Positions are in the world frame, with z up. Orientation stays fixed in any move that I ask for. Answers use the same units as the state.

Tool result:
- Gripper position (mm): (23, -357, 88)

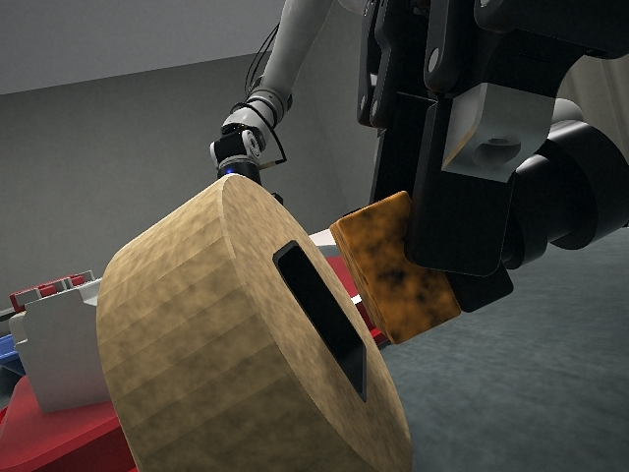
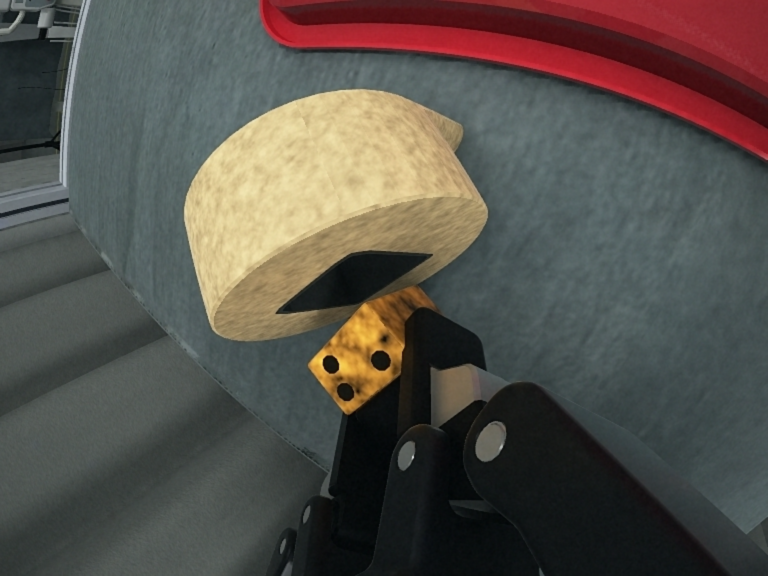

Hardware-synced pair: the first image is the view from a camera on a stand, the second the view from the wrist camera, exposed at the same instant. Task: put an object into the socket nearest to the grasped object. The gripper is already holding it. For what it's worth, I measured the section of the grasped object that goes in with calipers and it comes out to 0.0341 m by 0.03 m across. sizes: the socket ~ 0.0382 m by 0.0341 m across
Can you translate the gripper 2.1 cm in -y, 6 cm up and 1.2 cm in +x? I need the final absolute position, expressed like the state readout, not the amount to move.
(35, -378, 148)
